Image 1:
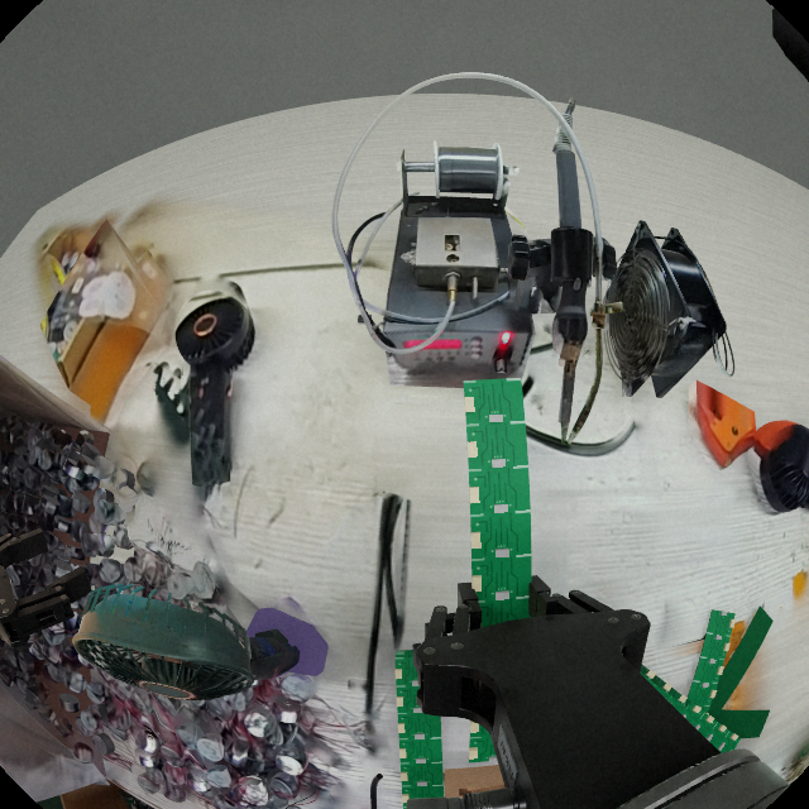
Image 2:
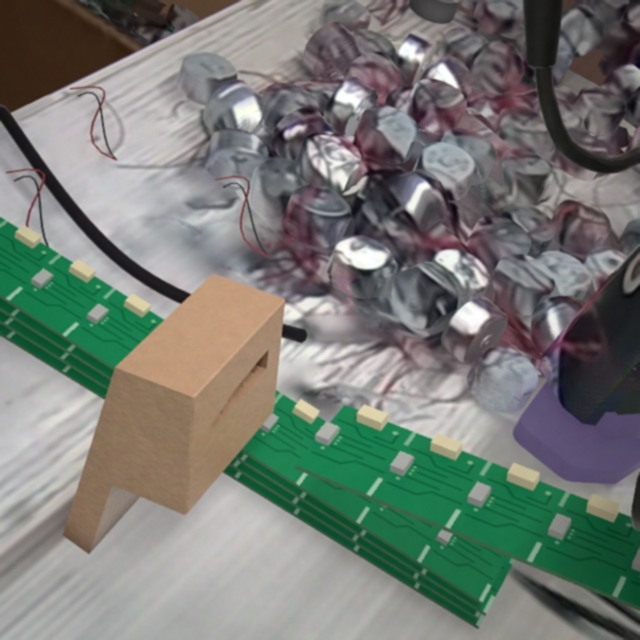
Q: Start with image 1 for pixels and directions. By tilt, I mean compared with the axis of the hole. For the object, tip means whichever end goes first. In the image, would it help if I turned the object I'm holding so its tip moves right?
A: Yes
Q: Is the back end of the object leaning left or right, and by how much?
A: Right, 2°
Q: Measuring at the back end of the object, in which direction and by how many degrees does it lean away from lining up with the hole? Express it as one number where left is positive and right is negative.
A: -2°
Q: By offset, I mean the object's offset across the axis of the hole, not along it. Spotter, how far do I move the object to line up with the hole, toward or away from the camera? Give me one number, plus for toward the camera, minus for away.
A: +1 mm
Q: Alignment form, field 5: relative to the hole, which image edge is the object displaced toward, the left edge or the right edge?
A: Right edge
